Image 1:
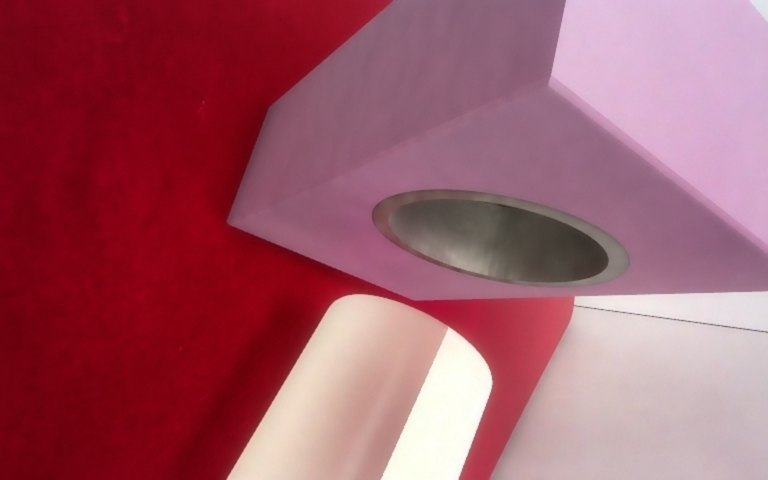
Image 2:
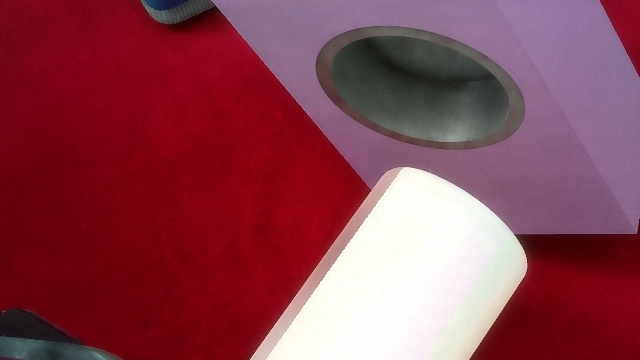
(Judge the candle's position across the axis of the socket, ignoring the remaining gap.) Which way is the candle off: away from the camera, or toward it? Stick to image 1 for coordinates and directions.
away
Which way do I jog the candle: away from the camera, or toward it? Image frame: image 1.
toward
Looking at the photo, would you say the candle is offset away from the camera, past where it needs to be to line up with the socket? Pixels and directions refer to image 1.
Yes
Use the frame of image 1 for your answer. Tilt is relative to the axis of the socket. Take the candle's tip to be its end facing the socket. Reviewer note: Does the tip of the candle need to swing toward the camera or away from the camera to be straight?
The tip needs to swing 16° toward the camera.
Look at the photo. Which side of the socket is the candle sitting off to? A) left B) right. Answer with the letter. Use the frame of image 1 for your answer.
A
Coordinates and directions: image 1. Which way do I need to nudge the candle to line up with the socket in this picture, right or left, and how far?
Right, 15 mm
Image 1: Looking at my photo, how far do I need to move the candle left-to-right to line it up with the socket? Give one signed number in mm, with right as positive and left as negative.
+15 mm
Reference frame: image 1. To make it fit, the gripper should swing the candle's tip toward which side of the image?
Left
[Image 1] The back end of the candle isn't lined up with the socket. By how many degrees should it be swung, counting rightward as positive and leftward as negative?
+10°
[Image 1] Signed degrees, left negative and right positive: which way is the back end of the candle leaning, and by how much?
-10°
